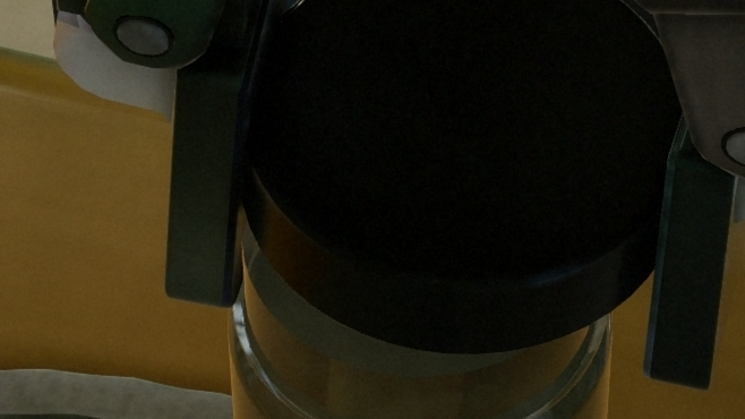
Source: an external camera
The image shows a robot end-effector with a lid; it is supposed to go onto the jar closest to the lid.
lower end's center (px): (460, 178)
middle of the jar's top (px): (419, 232)
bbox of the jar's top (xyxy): [243, 97, 597, 375]
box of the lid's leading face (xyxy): [241, 14, 681, 356]
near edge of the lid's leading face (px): (460, 356)
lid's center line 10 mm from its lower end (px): (464, 113)
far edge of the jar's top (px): (421, 95)
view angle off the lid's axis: 39°
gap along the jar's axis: 7.9 mm
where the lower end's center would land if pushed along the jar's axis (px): (460, 228)
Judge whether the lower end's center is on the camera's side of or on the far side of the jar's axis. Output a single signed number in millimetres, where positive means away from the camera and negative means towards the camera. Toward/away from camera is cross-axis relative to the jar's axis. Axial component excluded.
+0.5
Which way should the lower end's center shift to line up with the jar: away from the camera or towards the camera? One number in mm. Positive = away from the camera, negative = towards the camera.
-0.5
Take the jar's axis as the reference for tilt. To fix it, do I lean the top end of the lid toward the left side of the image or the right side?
Left side
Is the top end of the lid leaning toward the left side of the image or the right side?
Right side
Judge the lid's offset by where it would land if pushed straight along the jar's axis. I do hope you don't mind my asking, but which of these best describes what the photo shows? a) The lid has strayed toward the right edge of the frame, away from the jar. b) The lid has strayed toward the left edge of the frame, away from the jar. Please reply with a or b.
a
